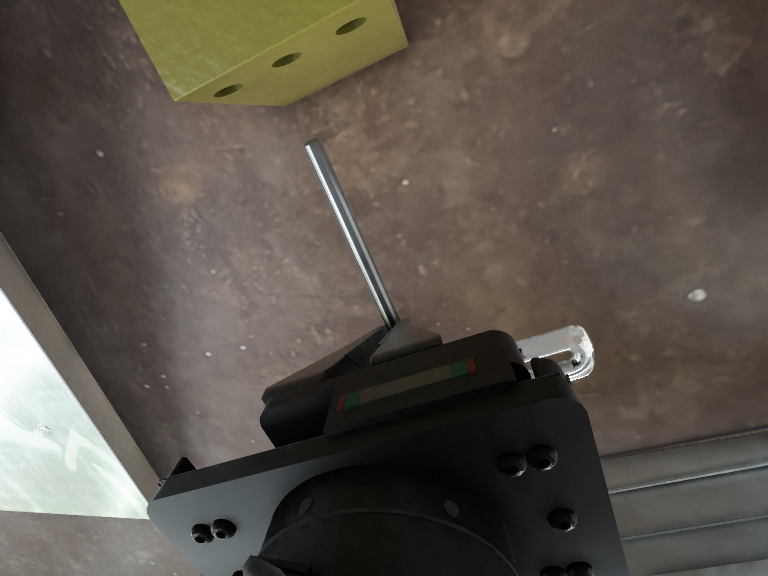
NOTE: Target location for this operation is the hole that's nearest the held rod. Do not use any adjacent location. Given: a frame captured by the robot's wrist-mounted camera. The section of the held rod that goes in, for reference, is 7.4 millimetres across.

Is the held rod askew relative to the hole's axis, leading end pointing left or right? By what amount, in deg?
1° left
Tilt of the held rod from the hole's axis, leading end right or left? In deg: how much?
1° left
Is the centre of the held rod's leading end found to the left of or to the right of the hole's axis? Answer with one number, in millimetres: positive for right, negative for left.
-3.8
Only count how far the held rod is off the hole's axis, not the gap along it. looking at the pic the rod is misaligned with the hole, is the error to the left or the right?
to the left
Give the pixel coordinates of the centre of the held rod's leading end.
[310, 140]
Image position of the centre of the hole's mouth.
[286, 60]
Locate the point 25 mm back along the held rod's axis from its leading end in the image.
[338, 201]
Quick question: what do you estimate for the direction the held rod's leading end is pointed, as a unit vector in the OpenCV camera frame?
[-0.38, -0.86, -0.35]
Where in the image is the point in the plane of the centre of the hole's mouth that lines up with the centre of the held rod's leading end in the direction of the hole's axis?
[277, 65]
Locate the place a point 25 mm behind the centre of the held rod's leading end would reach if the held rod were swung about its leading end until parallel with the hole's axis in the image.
[337, 201]
